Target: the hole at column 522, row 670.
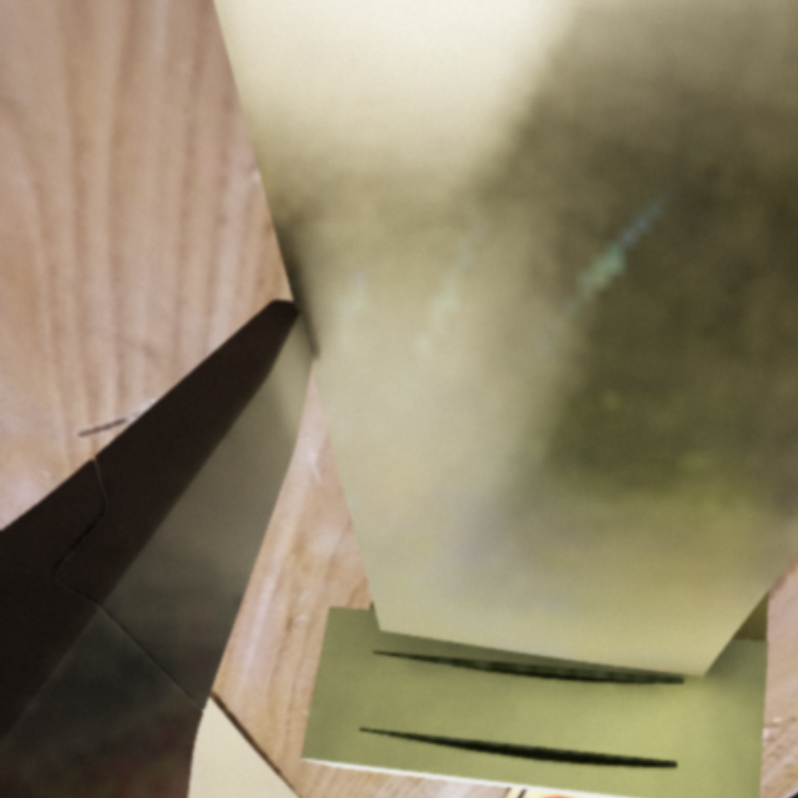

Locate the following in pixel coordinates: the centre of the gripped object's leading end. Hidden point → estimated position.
(541, 654)

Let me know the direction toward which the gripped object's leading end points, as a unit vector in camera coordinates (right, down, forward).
[-0.07, 0.41, 0.91]

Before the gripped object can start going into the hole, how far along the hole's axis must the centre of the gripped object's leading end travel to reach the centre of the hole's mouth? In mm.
10 mm

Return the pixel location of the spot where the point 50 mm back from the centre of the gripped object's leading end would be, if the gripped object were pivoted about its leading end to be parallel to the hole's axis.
(494, 605)

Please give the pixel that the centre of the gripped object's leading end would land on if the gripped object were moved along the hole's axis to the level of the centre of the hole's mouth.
(549, 662)

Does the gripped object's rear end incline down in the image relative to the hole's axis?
No

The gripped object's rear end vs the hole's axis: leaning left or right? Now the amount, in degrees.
Right, 15°

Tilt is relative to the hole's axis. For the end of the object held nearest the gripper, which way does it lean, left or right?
right

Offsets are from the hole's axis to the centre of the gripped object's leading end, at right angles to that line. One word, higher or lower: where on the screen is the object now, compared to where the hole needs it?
higher

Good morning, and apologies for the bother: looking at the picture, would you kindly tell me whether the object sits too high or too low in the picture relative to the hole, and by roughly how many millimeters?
Too high, by 2 mm
